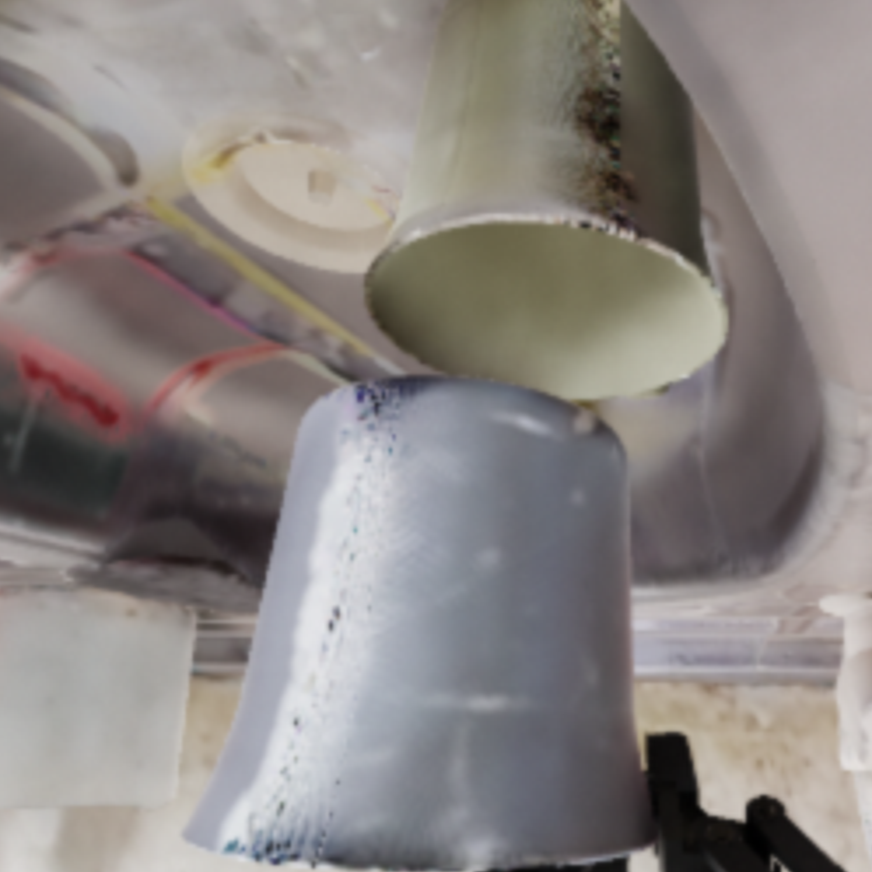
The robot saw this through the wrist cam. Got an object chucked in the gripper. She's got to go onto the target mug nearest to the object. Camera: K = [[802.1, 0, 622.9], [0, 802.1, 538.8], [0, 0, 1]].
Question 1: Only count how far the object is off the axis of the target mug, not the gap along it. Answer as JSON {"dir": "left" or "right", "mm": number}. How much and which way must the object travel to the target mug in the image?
{"dir": "right", "mm": 16.1}
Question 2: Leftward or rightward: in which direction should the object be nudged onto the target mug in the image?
Rightward
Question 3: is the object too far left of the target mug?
yes
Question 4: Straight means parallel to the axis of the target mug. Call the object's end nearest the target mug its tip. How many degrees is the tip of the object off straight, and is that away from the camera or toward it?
1.9°, toward the camera
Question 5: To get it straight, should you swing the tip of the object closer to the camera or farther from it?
farther
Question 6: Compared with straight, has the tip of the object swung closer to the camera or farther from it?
closer
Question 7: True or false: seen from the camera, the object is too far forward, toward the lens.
True
